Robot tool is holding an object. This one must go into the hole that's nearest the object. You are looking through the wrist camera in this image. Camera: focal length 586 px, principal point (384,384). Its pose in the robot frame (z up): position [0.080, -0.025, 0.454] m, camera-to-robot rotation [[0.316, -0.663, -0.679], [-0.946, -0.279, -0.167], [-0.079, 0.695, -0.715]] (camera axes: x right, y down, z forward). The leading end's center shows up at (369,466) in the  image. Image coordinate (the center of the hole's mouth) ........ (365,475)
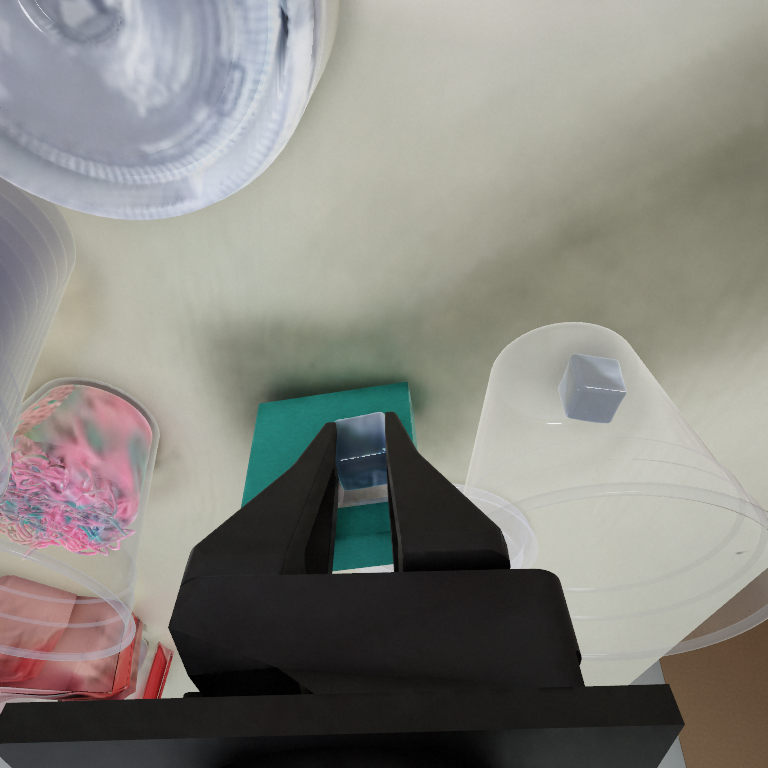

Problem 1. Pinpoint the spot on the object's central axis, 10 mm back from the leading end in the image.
(363,449)
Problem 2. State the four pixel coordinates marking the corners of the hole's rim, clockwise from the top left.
(336,456), (394,448), (397,495), (334,503)
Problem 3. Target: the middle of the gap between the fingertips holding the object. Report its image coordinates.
(361,432)
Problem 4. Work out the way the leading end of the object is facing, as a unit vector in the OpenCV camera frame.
[0.16, 0.65, 0.74]
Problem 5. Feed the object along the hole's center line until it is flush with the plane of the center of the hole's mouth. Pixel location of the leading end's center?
(372,477)
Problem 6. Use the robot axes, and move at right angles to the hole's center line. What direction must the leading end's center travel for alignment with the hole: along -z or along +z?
-z
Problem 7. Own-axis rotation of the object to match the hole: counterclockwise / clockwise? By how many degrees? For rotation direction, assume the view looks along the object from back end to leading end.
3 degrees clockwise
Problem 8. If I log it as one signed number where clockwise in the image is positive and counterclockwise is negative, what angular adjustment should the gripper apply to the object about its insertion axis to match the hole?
3°
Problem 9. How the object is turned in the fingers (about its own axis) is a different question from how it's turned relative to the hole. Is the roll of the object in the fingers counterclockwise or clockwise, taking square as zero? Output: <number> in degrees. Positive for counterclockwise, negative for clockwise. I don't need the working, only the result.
+5
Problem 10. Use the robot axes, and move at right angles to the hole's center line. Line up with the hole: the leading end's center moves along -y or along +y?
+y
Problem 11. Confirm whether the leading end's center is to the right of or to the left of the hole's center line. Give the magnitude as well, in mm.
2 mm right
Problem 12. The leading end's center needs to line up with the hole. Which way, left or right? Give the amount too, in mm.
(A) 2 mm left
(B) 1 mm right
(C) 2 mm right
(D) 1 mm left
A
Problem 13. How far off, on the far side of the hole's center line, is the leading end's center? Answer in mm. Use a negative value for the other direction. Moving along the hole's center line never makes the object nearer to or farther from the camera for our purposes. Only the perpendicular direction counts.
-2
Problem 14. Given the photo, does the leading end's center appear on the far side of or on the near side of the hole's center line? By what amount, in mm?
2 mm to the near side
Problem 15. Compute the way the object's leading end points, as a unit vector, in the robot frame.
[-0.88, -0.46, -0.09]
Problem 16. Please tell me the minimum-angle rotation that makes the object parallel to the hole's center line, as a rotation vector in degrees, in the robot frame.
[-2, 4, 1]
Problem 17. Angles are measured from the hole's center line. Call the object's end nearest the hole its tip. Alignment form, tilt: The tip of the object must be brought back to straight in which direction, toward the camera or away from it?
The tip must be brought back 5° toward the camera.
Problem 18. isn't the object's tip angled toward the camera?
no
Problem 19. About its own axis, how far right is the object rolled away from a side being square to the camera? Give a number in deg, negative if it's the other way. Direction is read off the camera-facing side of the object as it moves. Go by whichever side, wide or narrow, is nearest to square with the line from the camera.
-11
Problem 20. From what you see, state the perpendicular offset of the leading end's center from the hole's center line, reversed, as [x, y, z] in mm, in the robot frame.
[-1.2, 2.3, -1.3]
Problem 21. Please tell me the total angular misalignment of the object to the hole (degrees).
5
